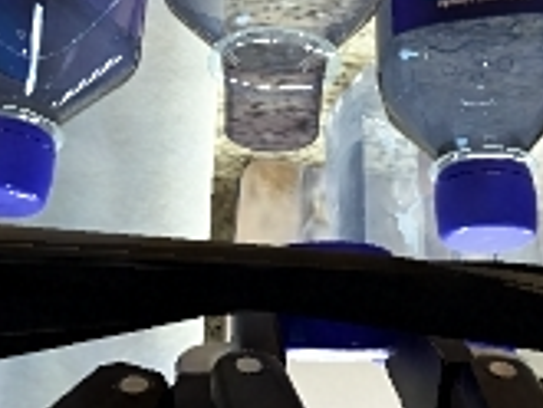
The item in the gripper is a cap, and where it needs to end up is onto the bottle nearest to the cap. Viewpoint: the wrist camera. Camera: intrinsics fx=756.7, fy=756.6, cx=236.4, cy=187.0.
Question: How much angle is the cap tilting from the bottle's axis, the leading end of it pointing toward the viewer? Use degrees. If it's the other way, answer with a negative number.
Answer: 6

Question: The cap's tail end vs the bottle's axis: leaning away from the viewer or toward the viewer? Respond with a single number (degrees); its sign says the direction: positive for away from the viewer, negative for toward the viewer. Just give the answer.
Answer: 6

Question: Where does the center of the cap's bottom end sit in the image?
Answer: [327, 254]

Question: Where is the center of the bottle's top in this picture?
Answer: [271, 132]

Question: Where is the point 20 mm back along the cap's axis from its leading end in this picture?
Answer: [329, 346]

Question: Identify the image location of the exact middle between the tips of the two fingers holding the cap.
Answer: [324, 317]

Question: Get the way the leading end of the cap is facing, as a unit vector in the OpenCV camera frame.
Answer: [0.02, -0.96, 0.29]

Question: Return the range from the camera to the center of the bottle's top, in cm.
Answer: 18.3 cm

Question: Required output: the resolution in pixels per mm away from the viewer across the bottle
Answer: 1.9

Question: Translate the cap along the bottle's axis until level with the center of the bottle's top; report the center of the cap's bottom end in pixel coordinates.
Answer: [327, 128]

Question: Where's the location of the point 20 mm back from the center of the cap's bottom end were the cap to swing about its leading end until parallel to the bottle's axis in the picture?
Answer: [327, 345]
